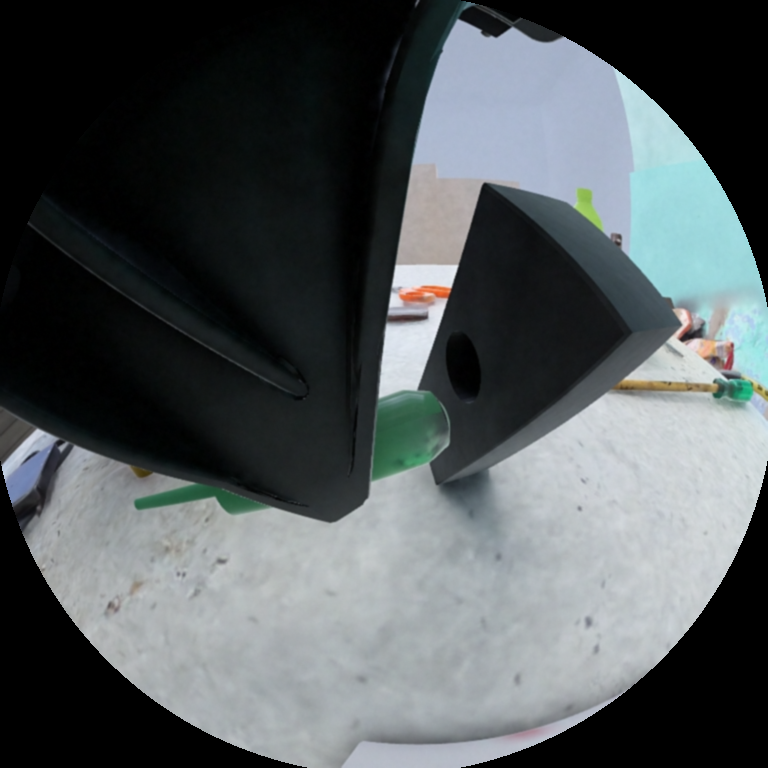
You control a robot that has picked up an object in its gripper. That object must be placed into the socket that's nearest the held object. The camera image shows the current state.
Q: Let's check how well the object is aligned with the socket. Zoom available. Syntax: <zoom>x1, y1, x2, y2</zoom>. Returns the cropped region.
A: <zoom>290, 300, 550, 560</zoom>
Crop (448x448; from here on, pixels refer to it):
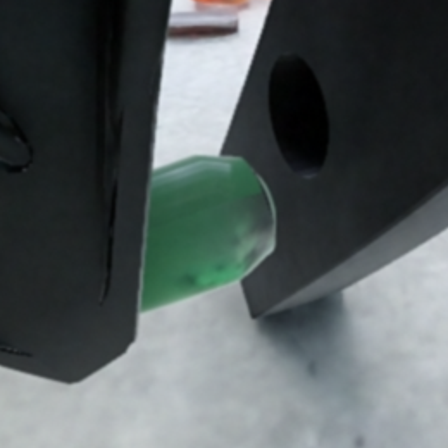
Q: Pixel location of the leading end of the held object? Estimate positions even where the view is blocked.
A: (266, 199)
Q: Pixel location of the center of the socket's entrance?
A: (295, 115)
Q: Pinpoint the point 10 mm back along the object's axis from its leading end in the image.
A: (200, 223)
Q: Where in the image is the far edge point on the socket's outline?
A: (271, 125)
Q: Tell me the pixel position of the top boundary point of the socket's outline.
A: (281, 54)
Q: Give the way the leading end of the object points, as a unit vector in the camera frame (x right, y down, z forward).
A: [0.95, -0.31, 0.09]
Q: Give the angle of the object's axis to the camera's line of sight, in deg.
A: 75
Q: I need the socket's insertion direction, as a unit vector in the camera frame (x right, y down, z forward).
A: [0.97, -0.18, 0.17]
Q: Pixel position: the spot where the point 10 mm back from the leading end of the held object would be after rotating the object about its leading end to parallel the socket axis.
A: (198, 215)
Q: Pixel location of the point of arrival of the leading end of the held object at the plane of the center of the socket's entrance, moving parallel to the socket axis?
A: (324, 185)
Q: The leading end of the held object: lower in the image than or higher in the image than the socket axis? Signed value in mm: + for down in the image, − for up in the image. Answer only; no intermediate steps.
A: 11.3
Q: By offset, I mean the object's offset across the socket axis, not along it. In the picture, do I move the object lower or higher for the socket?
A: Move it higher in the picture.
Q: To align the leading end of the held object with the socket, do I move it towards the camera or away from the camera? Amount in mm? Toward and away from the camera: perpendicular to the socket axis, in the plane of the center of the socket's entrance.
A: 4.8 mm away
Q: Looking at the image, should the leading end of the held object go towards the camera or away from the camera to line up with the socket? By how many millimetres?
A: 4.8 mm away
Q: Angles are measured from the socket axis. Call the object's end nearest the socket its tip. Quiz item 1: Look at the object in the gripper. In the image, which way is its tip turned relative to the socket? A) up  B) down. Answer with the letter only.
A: A
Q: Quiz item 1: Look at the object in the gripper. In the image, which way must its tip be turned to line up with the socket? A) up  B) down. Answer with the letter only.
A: B
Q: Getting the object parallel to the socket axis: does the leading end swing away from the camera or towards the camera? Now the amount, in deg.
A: 5° away
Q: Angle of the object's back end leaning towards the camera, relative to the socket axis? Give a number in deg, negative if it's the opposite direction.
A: -5
